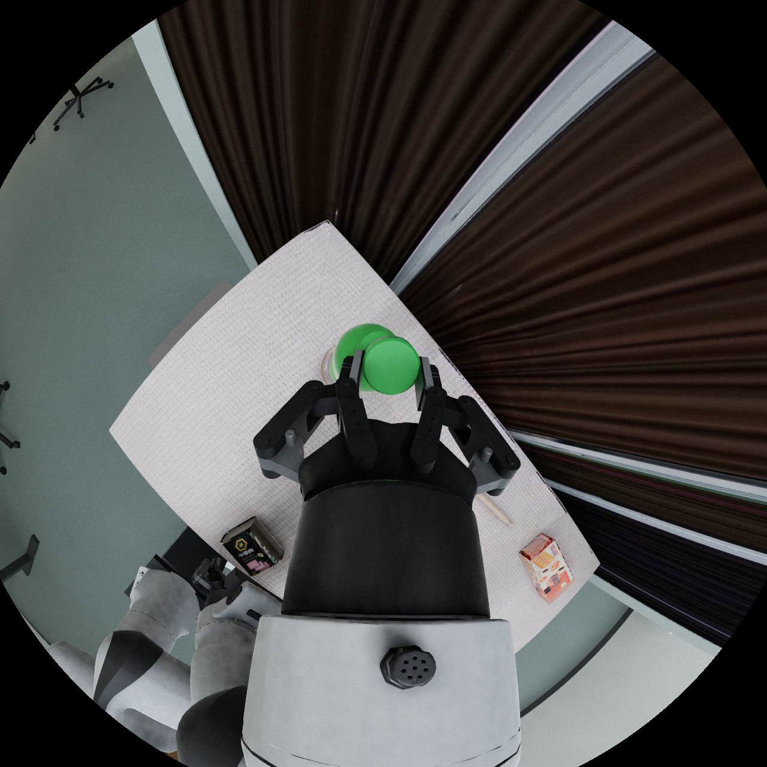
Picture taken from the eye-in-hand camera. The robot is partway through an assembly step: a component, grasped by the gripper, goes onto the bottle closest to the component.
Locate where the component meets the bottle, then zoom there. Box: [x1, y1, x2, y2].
[340, 310, 450, 420]
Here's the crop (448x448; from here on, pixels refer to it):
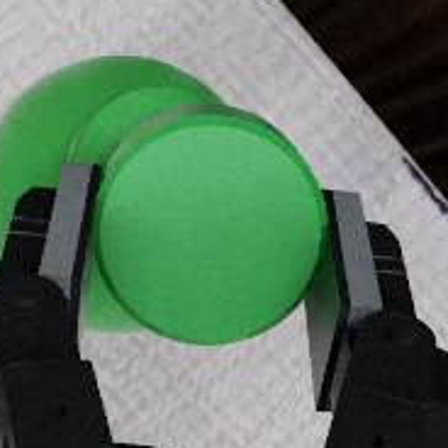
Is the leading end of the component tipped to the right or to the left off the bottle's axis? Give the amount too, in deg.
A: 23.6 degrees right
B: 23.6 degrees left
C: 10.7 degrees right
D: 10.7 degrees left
C
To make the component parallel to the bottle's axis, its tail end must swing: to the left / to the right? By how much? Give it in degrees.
right, 10.7 degrees
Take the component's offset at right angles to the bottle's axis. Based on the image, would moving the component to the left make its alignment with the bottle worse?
No
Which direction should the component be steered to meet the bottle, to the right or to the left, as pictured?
It should be steered to the left.
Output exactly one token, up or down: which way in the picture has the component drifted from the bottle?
down
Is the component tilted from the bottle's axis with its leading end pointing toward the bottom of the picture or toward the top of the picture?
up
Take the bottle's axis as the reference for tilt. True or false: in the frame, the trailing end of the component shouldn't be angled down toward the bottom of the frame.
True
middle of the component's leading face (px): (206, 213)
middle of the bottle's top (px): (162, 172)
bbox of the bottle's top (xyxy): [75, 85, 247, 259]
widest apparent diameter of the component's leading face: 220 px
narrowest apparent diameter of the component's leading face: 214 px
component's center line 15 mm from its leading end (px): (210, 231)
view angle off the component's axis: 12.3 degrees
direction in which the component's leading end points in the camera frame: [-0.02, -0.28, 0.96]
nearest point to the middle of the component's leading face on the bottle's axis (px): (173, 166)
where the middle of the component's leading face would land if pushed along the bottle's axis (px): (194, 216)
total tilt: 19.2 degrees
